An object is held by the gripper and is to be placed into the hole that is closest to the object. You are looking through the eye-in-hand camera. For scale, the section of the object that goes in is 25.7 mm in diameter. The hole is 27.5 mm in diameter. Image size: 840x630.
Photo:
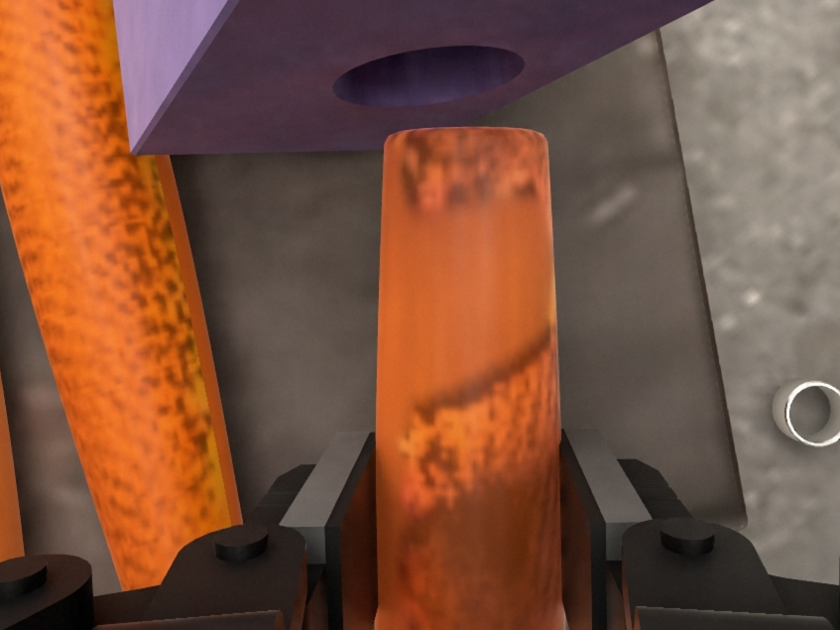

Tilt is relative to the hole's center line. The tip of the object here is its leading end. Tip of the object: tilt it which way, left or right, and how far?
7.6° to the left

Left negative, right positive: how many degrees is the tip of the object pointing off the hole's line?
7.6°

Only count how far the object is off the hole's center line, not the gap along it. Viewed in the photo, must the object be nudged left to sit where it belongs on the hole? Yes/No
Yes

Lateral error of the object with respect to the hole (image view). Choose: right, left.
Right

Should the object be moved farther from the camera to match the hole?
Yes

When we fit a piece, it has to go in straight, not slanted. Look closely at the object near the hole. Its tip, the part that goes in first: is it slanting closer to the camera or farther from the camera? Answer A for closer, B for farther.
A

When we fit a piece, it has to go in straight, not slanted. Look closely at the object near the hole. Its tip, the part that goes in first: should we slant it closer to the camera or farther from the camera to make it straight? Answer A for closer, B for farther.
B

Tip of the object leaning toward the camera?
Yes
